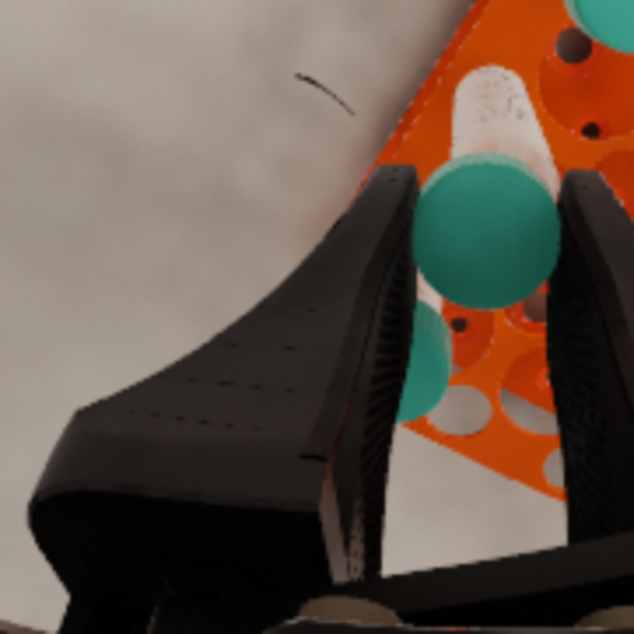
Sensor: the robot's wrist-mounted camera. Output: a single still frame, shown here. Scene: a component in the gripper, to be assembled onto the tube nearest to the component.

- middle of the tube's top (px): [504, 188]
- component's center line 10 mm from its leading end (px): [485, 238]
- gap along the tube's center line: 7.6 mm
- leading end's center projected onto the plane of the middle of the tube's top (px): [483, 207]
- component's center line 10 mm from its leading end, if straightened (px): [487, 251]
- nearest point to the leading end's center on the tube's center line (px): [506, 204]

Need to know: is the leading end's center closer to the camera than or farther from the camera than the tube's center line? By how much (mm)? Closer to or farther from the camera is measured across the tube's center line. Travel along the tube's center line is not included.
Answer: 2.6 mm farther

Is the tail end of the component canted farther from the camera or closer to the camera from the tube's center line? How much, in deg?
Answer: 10.4° closer

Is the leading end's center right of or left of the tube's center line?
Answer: left

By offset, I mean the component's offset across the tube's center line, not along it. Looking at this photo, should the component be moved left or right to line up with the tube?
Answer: It should be moved right.
